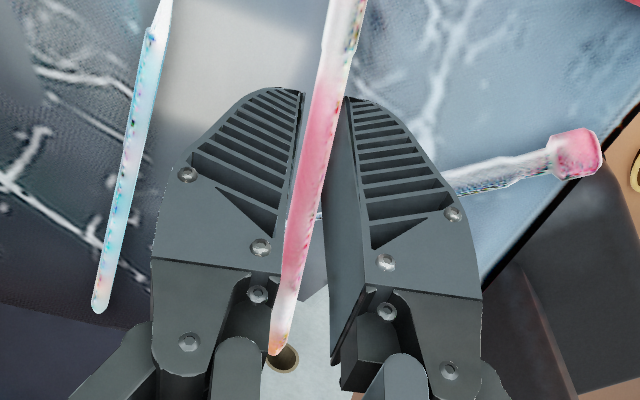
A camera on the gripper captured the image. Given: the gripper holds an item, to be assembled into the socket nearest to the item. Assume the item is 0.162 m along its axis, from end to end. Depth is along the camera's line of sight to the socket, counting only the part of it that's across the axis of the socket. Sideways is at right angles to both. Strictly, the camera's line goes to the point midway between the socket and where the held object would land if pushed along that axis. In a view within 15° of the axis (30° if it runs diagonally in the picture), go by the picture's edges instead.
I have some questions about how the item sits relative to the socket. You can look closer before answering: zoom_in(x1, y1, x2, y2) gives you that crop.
zoom_in(230, 270, 350, 390)
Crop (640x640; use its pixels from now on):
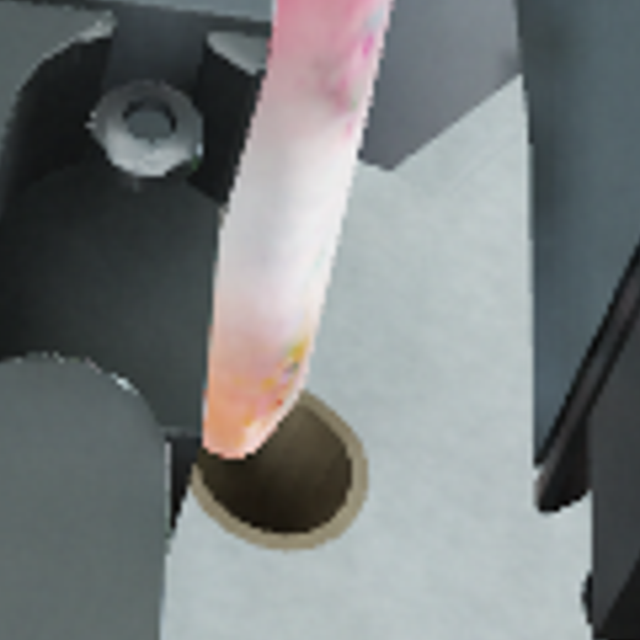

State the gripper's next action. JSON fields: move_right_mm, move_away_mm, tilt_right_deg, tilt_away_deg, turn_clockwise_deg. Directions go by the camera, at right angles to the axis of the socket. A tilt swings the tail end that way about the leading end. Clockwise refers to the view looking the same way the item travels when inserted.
{"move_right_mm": 3.2, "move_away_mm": 3.6, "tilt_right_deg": 13, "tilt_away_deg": -5, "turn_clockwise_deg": 0}
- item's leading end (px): [229, 431]
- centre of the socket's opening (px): [274, 461]
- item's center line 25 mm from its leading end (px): [298, 103]
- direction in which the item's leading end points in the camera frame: [-0.19, 0.85, 0.49]
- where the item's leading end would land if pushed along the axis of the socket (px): [204, 476]
